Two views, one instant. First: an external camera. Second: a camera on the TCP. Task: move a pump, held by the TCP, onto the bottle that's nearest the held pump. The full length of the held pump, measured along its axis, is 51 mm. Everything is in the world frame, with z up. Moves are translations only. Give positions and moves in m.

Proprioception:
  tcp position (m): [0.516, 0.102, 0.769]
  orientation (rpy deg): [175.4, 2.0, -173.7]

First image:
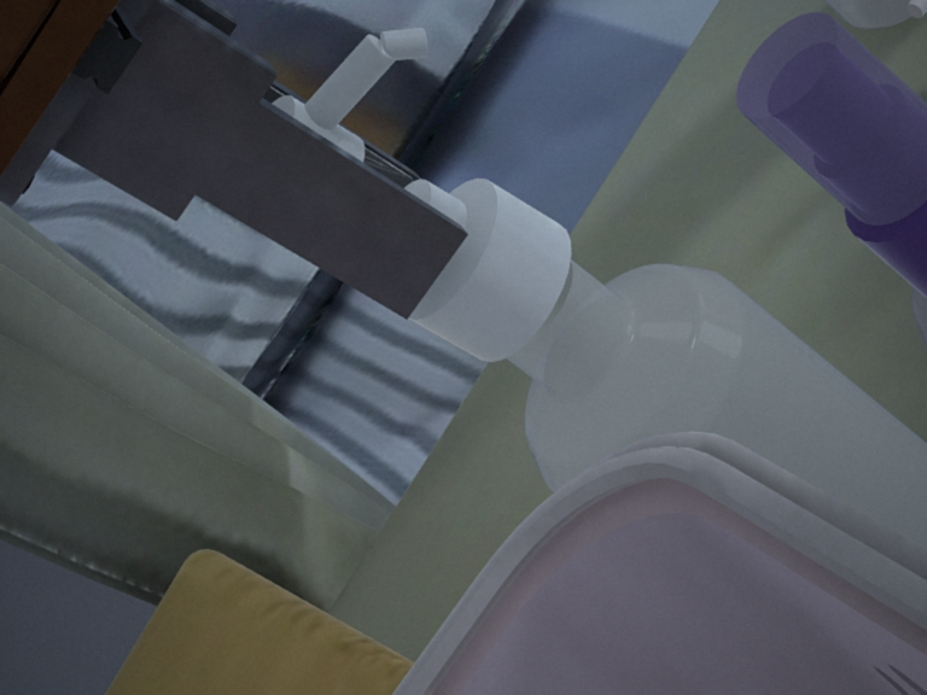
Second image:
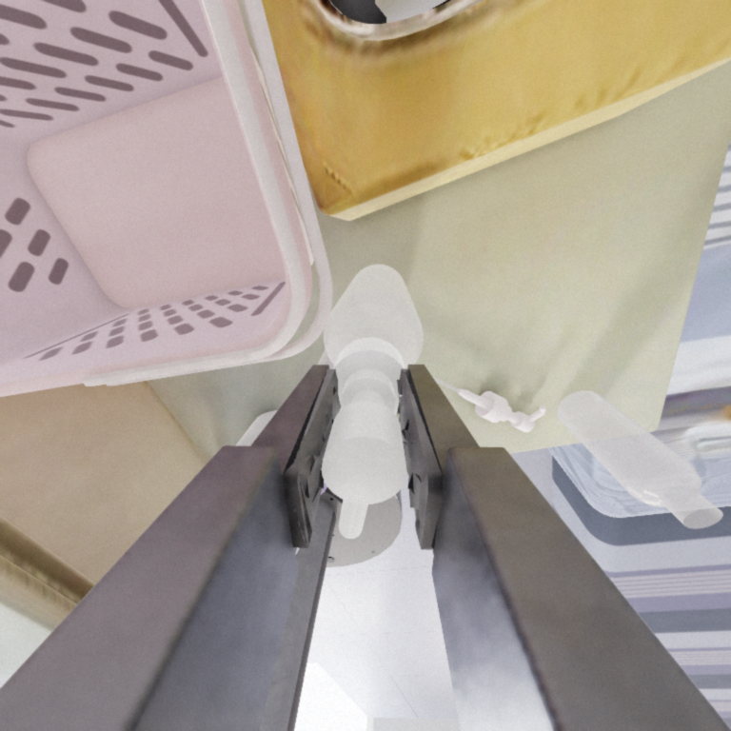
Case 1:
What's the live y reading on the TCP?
0.102 m
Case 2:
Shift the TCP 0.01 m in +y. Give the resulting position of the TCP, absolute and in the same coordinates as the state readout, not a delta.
[0.516, 0.112, 0.769]
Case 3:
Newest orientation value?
[175.4, 2.0, -173.7]
